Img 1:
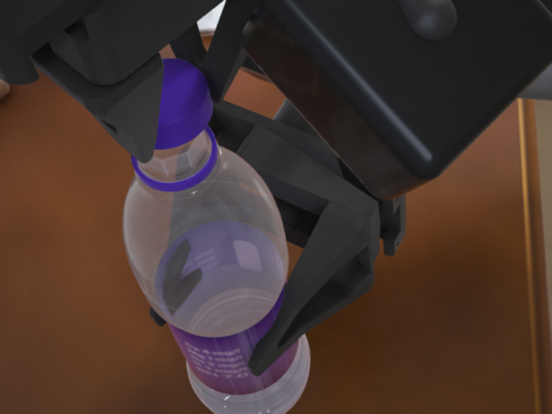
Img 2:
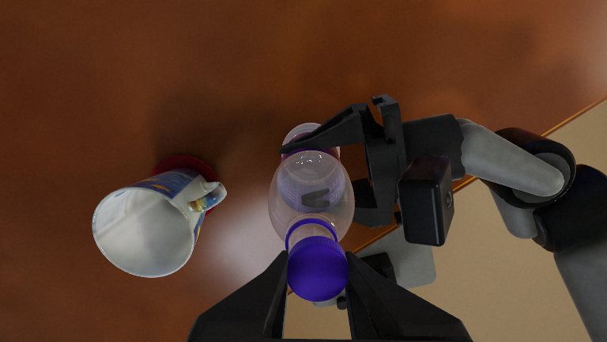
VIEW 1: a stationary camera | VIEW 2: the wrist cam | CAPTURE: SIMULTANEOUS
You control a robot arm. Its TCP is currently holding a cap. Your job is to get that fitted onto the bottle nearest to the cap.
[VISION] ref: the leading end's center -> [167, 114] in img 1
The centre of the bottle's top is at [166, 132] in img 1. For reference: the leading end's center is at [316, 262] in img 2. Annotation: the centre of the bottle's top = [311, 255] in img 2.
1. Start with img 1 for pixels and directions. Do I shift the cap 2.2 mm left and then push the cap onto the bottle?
Not yet. Swing the cap's rear end 4° towards the camera, pivoting on its leading end. Then make that move, and slide it straight on.
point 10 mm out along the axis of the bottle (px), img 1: [160, 112]
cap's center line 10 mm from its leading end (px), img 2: [317, 274]
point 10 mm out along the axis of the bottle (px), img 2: [311, 266]
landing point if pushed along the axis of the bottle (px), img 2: [316, 255]
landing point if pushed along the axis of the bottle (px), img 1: [172, 127]
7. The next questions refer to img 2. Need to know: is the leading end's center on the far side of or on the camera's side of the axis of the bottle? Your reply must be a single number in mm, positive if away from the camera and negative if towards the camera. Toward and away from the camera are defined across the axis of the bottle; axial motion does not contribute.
0.0
